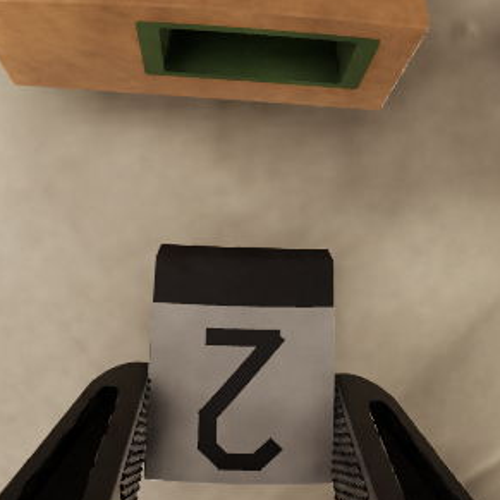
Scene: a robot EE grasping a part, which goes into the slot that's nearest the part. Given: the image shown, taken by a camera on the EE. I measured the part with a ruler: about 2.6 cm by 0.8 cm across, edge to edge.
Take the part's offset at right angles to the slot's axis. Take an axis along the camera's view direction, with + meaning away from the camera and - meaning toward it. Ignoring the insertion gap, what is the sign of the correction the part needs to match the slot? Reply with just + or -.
-
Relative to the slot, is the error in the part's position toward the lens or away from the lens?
Away from the lens
